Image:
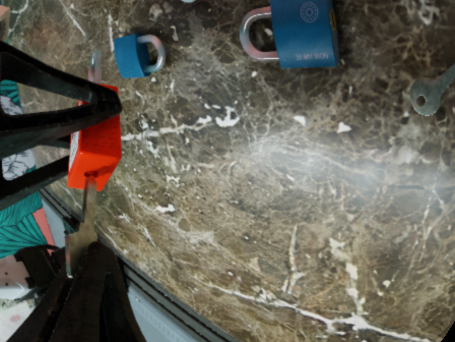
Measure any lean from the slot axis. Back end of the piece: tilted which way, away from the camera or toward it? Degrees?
Toward the camera, 10°
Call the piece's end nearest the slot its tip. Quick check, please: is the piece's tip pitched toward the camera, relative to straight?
No
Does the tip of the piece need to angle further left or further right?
Further left
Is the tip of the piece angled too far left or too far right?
Too far right
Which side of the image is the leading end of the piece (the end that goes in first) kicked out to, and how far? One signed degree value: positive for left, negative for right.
-3°
